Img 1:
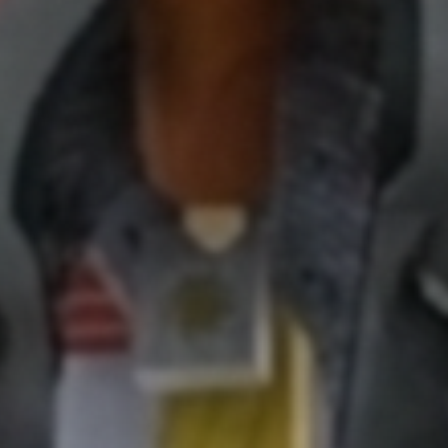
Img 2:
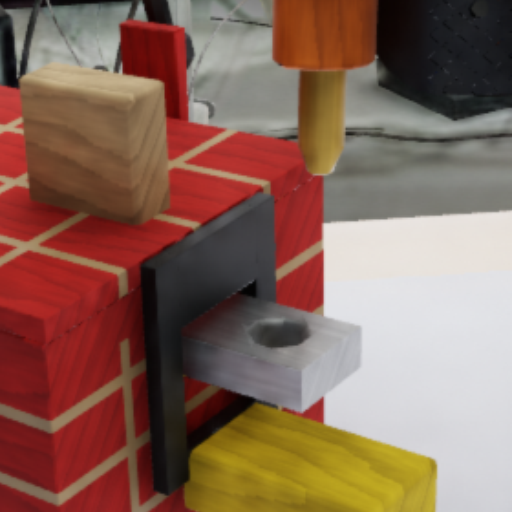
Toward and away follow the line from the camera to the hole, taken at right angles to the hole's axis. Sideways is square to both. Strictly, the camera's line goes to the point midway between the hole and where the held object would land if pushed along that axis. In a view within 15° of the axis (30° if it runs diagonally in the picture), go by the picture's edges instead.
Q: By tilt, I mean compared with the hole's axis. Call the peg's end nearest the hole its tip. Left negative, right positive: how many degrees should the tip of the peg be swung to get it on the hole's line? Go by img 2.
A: 2°

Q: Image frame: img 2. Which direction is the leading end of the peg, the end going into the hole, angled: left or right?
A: left

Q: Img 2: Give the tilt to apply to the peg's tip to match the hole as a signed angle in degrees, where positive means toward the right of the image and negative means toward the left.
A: +2°

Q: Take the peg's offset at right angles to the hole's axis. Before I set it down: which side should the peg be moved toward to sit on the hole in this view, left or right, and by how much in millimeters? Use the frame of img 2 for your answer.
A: Left, 6.1 millimeters

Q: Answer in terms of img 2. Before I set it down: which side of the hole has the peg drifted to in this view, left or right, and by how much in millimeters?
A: Right, 6.1 millimeters

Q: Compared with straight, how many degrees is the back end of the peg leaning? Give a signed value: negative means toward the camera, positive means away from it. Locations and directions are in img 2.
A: +13°

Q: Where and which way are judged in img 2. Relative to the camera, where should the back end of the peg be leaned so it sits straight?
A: Toward the camera

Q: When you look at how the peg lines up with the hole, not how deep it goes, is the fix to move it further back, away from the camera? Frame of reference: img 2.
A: No
